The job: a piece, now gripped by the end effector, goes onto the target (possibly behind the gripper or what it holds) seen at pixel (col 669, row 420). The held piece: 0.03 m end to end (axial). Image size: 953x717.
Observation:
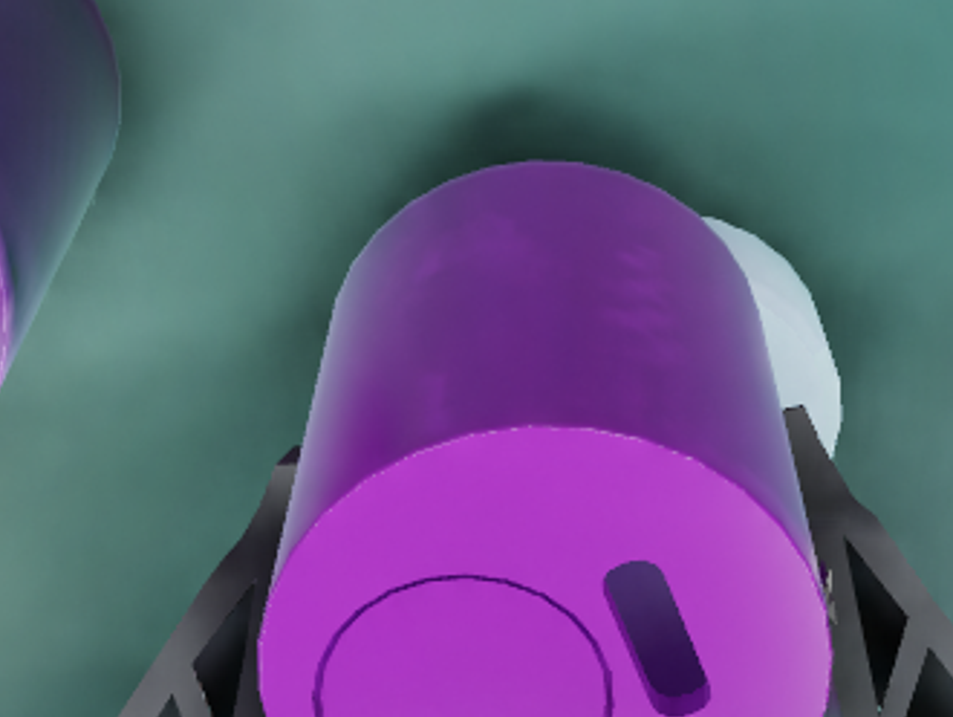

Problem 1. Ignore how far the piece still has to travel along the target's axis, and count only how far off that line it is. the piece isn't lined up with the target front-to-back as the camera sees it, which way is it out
forward, toward the camera
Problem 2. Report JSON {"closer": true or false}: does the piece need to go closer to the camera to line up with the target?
{"closer": false}
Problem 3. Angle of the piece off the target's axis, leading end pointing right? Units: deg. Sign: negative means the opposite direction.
+1
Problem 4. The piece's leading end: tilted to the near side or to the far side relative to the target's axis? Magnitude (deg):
far side, 1°
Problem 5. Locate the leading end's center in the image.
[546, 358]
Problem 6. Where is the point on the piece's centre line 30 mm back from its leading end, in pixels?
[546, 675]
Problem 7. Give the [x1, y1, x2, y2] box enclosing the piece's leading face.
[328, 158, 762, 543]
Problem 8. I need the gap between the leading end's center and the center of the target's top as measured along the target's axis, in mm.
3.0 mm
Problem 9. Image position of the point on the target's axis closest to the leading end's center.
[673, 445]
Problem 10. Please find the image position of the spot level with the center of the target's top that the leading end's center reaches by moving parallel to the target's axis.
[545, 334]
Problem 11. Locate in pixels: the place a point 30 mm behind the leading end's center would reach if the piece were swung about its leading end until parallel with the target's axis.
[562, 679]
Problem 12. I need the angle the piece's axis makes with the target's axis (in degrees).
2°
